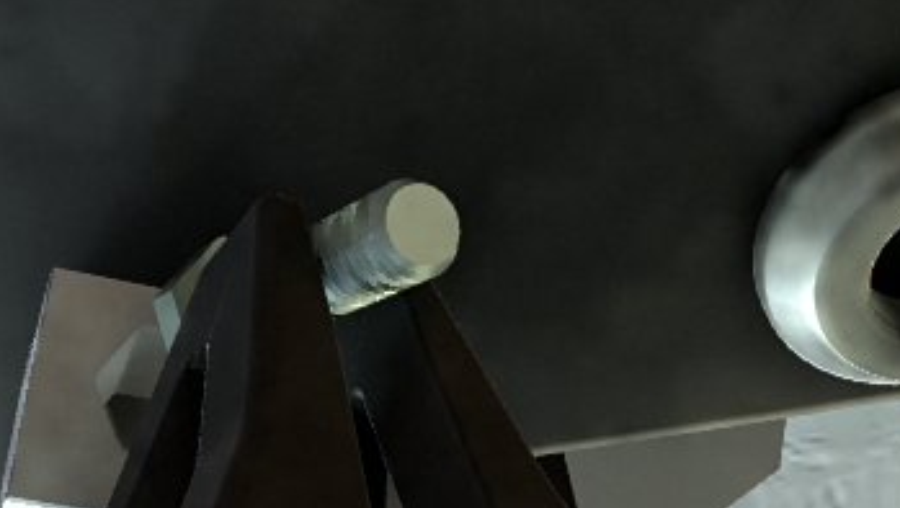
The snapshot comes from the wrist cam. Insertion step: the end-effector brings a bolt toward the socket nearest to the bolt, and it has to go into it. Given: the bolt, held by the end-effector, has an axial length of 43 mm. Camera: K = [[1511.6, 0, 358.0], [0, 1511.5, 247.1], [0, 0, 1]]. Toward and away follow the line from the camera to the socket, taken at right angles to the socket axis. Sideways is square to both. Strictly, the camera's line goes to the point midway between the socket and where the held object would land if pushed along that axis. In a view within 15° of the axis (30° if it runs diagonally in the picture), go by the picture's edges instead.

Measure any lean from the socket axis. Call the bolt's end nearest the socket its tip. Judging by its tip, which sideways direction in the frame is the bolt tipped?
Left
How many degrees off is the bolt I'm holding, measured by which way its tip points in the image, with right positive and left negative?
-14°
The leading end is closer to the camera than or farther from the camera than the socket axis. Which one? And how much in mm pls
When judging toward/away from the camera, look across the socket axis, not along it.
4 mm farther
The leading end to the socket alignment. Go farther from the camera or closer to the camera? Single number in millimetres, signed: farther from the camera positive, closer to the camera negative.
-4
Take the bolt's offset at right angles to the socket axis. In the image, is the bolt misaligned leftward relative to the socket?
No
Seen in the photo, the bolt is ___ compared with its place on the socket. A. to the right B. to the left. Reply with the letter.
A
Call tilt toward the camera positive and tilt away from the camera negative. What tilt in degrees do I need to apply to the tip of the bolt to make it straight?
+5°
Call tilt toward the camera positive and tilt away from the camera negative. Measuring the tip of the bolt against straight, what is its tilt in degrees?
-5°
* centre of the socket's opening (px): (170, 392)
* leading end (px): (220, 322)
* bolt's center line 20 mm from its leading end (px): (301, 283)
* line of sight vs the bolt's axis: 25°
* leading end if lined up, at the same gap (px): (192, 347)
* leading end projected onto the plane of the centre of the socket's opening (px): (196, 368)
